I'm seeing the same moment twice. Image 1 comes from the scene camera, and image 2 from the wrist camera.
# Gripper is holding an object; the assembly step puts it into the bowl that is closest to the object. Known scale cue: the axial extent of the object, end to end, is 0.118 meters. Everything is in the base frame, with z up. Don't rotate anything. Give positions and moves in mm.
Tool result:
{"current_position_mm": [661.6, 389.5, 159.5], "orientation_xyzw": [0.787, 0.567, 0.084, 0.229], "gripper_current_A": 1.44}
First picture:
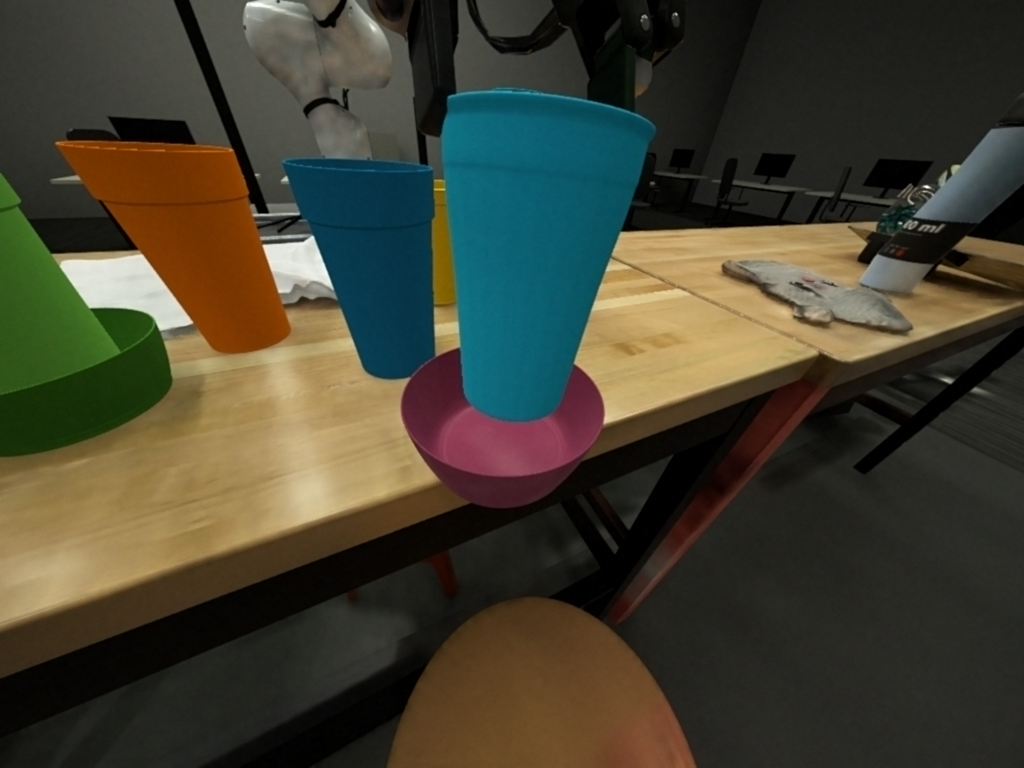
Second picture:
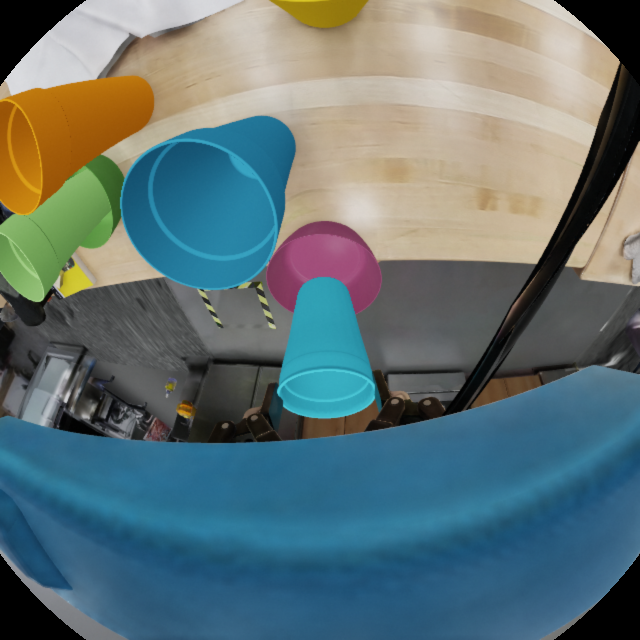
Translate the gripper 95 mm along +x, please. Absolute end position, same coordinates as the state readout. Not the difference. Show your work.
Now at [661.6, 389.5, 159.5]
Move by [95.0, 0.0, 0.0]
x: 661.6 + 95.0 = 756.6
y: 389.5 + 0.0 = 389.5
z: 159.5 + 0.0 = 159.5
Final answer: [756.6, 389.5, 159.5]
